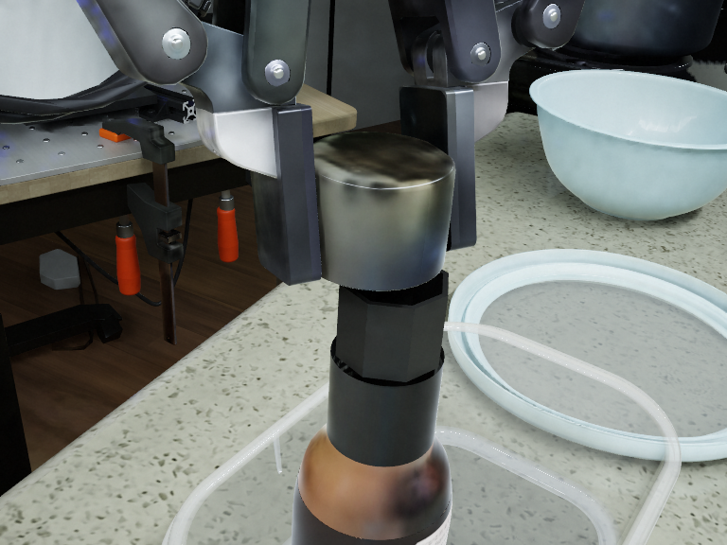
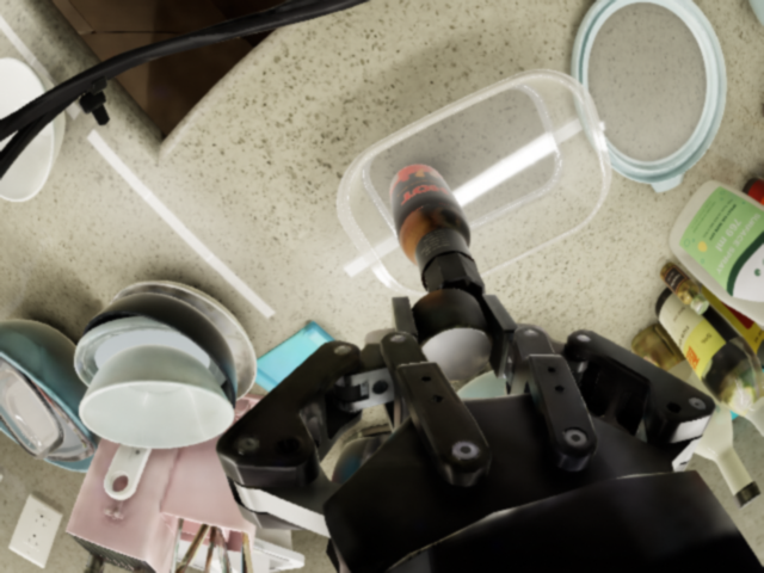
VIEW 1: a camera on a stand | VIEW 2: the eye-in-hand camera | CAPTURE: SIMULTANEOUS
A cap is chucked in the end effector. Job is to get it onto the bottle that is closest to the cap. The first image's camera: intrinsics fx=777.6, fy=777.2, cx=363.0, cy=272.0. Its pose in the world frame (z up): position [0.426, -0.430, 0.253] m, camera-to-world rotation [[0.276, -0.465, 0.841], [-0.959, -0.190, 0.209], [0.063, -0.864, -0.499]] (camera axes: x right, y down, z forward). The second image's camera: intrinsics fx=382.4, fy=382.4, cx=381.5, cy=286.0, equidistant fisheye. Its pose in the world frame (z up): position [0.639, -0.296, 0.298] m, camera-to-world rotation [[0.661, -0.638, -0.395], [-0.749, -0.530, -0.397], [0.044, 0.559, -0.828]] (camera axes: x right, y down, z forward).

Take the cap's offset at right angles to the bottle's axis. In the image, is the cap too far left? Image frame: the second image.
Yes
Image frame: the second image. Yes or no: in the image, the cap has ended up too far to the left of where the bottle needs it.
Yes
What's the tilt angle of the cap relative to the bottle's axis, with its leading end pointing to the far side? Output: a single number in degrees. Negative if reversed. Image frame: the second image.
0
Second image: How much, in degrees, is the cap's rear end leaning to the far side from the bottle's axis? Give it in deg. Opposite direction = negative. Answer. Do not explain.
0
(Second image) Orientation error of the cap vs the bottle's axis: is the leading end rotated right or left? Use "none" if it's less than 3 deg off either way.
none
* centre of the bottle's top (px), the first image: [395, 278]
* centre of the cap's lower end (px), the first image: [371, 255]
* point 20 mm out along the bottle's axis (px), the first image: [402, 204]
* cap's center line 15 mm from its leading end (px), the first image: [376, 197]
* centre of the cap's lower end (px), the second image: [444, 318]
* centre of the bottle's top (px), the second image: [459, 301]
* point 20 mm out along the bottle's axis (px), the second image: [468, 328]
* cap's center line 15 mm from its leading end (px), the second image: [450, 340]
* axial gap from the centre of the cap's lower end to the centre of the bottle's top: 9.4 mm
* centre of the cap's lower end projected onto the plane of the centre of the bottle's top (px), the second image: [441, 306]
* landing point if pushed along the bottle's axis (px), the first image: [369, 289]
